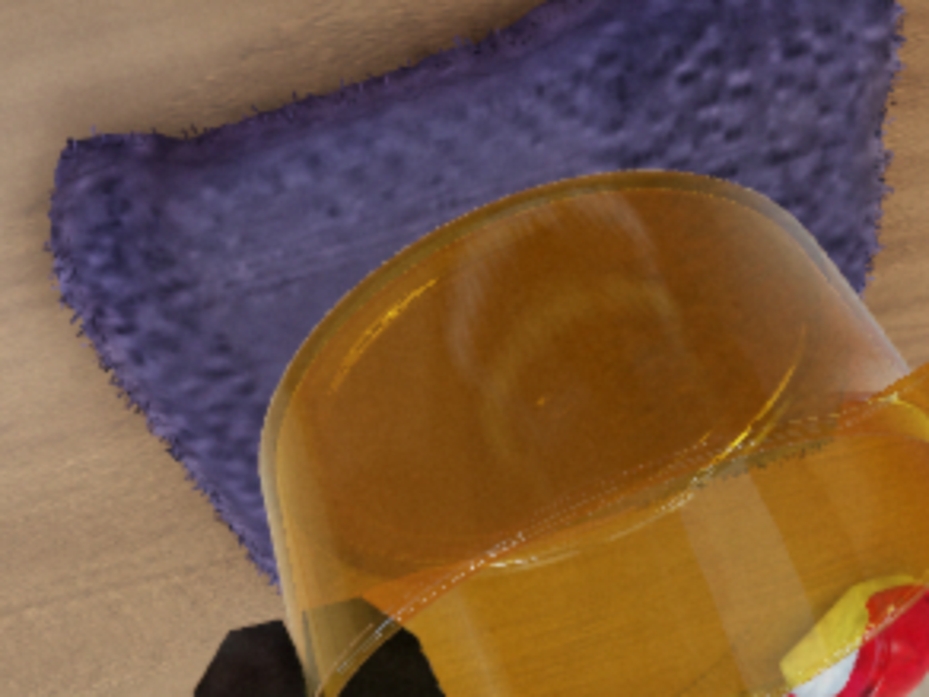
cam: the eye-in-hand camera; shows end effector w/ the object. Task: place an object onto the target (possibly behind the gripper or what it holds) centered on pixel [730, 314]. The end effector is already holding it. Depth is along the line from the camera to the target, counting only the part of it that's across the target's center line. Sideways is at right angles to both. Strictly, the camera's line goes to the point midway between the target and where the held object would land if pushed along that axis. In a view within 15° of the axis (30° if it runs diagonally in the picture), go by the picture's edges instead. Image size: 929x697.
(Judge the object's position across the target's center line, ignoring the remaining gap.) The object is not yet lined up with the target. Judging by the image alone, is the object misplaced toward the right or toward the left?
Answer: Toward the left

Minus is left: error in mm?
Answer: -27.0 mm

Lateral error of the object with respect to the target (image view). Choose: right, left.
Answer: Left
